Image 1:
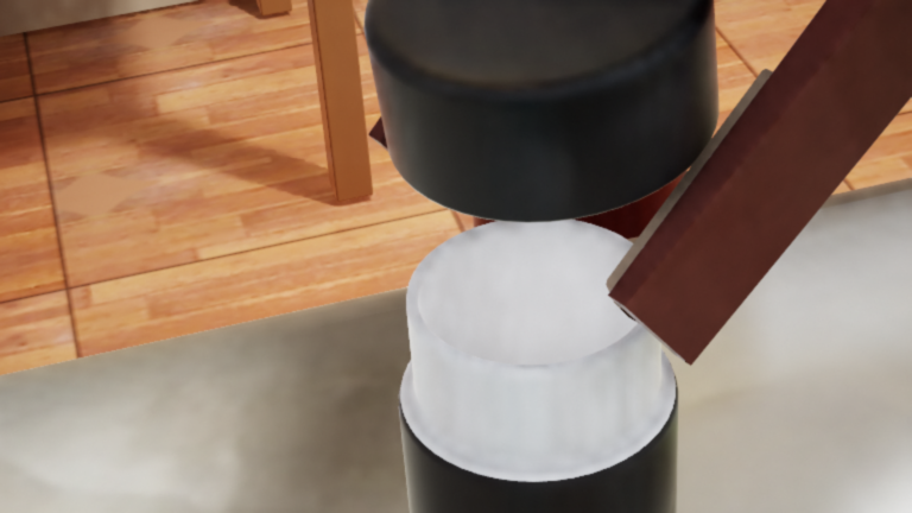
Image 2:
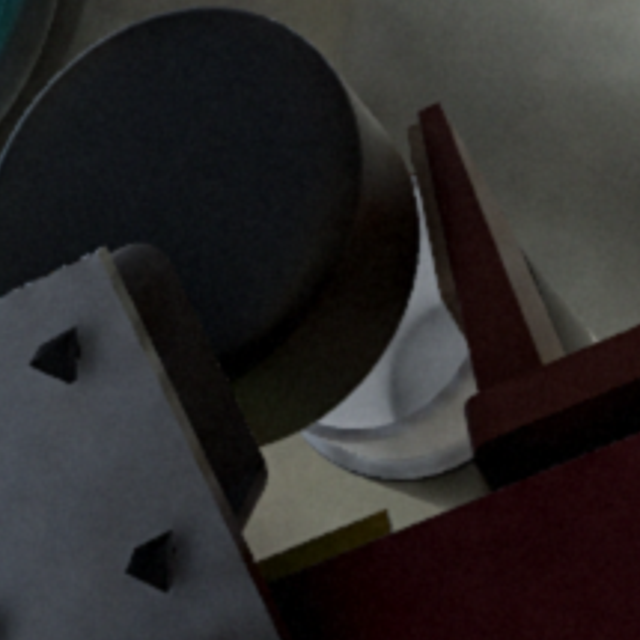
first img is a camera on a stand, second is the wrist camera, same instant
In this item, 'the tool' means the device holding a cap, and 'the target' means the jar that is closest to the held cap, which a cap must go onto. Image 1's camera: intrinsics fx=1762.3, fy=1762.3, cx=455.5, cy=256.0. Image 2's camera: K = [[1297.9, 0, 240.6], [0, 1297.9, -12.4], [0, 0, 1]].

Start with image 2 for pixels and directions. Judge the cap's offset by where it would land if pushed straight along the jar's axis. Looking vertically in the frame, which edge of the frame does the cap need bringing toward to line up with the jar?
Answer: The top edge
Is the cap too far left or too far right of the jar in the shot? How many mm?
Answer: Left, 4 mm
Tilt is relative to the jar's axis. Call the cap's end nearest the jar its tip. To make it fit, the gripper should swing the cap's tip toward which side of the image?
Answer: Left
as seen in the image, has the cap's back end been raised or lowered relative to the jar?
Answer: it's been raised.
